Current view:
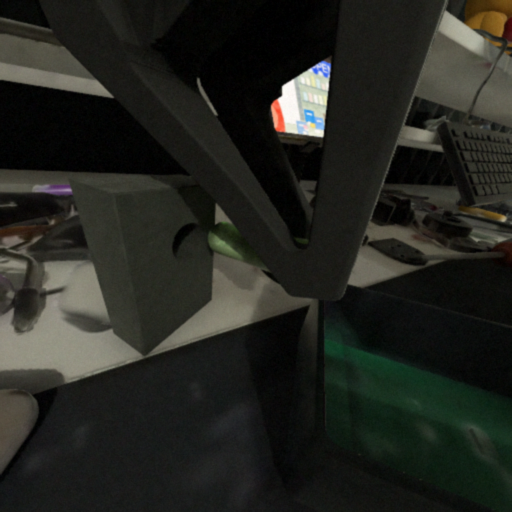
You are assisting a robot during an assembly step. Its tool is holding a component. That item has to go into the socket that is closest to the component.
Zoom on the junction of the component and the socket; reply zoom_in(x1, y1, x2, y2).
zoom_in(130, 180, 260, 310)
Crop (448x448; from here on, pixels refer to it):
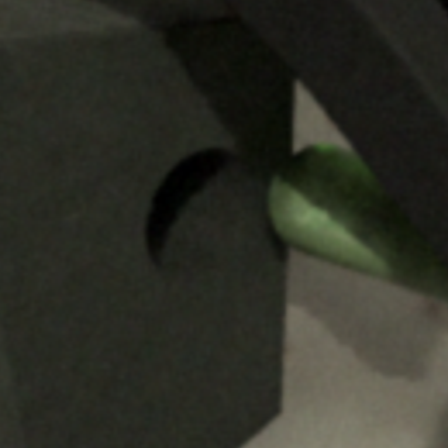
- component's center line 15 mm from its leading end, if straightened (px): (406, 230)
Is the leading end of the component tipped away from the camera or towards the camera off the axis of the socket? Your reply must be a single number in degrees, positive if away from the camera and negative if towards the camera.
17
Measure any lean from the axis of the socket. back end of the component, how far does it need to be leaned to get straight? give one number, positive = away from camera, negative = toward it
+17°
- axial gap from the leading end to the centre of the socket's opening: 5.1 mm
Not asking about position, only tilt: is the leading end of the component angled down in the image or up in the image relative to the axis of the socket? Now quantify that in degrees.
down, 2°
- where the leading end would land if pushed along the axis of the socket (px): (271, 181)
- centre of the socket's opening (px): (205, 214)
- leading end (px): (303, 193)
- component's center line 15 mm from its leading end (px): (388, 218)
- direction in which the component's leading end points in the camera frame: [-0.75, -0.25, 0.61]
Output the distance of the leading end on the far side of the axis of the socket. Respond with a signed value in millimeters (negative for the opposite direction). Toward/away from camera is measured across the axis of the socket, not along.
9.4
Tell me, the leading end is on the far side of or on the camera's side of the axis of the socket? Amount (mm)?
far side, 9.4 mm
